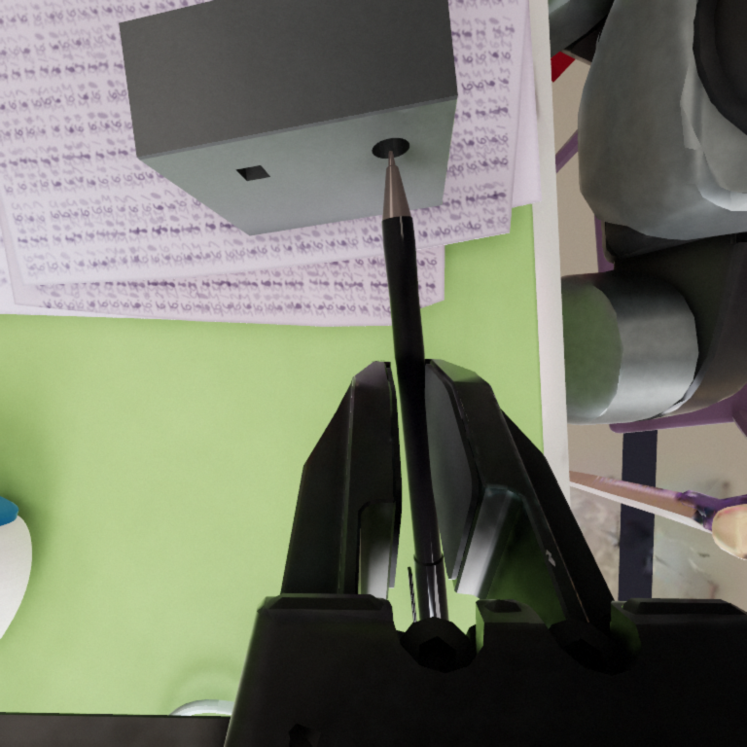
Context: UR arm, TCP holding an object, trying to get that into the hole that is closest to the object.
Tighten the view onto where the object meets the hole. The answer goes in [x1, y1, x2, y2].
[300, 100, 500, 300]
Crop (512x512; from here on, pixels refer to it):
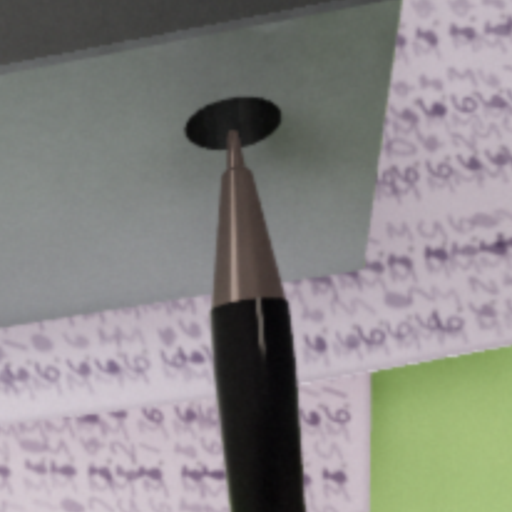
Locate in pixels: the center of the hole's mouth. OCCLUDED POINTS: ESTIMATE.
(233, 124)
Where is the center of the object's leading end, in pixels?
(232, 129)
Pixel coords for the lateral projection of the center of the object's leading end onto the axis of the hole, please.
(235, 141)
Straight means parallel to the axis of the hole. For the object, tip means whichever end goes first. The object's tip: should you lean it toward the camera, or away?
away
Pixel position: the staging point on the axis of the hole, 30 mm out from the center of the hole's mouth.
(267, 437)
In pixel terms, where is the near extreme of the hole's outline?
(230, 97)
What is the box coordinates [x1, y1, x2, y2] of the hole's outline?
[184, 96, 281, 150]
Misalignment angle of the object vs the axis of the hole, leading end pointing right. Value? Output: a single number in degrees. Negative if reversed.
1
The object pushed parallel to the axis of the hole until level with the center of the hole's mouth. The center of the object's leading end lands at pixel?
(230, 112)
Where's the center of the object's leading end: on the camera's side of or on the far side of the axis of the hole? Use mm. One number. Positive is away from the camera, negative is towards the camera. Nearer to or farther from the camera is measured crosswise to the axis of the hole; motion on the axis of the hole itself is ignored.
-2
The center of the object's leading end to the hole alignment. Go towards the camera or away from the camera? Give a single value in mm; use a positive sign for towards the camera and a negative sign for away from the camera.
-2
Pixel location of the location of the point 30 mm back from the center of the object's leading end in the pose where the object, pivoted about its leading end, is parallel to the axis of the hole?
(267, 449)
